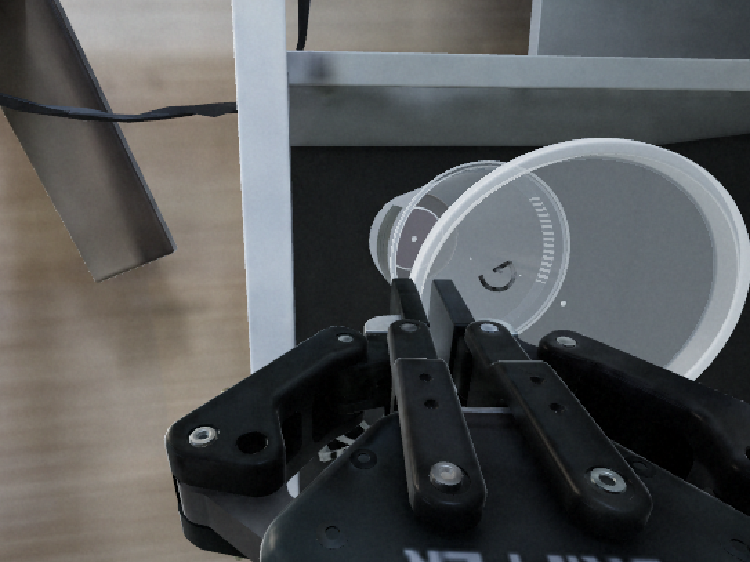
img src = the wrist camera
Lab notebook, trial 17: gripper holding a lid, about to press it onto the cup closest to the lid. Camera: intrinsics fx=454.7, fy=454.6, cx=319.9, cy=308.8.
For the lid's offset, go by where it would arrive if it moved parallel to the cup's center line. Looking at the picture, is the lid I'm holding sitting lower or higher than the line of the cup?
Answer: lower
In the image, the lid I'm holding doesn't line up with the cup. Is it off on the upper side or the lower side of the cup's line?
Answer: lower
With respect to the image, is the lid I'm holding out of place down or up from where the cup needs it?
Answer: down
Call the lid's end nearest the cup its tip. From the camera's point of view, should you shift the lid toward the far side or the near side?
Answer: The far side
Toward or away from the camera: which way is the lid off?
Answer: Toward the camera
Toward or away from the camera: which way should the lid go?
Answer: Away from the camera
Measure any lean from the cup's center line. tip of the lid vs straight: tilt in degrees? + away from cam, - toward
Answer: +5°
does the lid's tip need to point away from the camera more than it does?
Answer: no
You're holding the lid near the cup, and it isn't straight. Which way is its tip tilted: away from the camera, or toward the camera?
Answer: away
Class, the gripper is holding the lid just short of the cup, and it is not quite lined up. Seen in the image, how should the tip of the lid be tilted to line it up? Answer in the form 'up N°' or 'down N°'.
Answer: down 12°
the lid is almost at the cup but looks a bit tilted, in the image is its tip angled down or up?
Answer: its tip is angled up.
